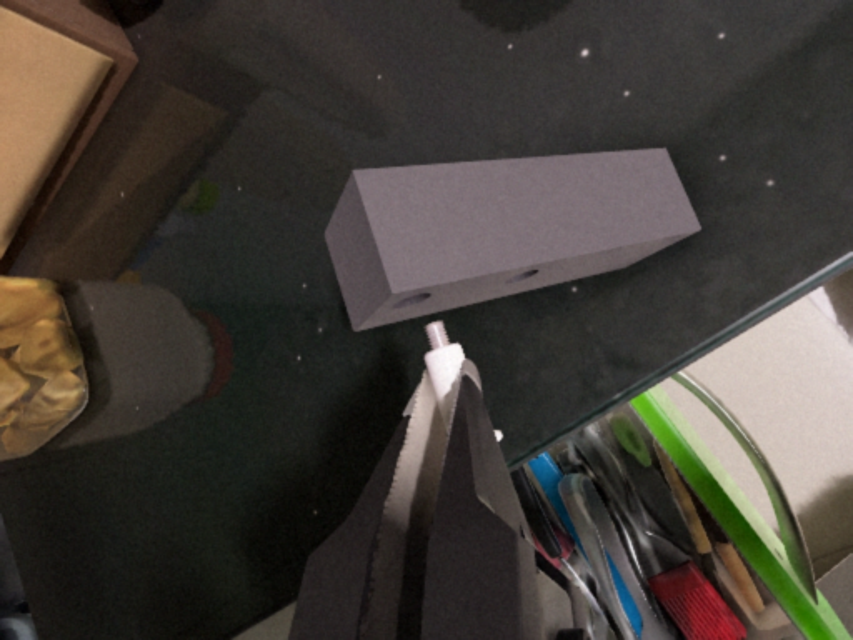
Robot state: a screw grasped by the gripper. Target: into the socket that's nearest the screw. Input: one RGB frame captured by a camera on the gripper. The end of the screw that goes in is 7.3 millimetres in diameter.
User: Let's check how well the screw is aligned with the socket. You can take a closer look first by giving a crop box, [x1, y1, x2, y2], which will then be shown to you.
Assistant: [310, 260, 520, 470]
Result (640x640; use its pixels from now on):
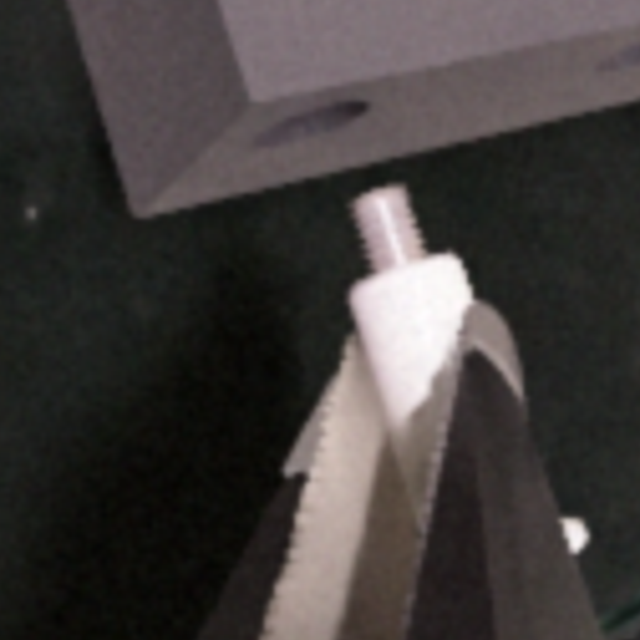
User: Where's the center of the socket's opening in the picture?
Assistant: (309, 125)
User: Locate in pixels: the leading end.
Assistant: (375, 191)
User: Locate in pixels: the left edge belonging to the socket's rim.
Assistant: (249, 145)
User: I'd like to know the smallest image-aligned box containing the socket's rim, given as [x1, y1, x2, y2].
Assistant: [249, 101, 369, 147]
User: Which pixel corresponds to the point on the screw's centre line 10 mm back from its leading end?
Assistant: (427, 349)
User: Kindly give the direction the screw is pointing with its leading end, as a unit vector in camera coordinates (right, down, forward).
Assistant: [-0.31, -0.94, 0.14]
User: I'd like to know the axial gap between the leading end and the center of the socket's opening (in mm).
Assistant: 6.8 mm
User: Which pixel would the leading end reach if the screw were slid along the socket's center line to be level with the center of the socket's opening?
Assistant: (340, 86)
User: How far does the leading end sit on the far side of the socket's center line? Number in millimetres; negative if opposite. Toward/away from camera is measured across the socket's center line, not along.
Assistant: -8.0
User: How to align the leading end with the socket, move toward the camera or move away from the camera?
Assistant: Away
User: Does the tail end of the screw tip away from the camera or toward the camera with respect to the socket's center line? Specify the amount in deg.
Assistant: Away, 1°
